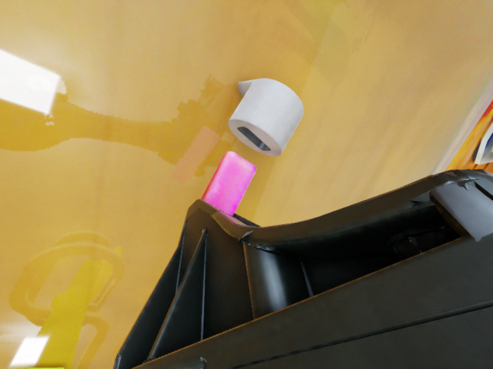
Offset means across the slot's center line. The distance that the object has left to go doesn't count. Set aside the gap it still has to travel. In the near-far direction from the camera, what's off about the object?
It's too near the camera.
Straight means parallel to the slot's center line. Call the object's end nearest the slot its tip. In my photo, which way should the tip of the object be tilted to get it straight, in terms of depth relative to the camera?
Away from the camera
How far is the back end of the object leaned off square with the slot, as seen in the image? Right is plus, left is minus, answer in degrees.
3°
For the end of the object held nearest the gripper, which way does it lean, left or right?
right
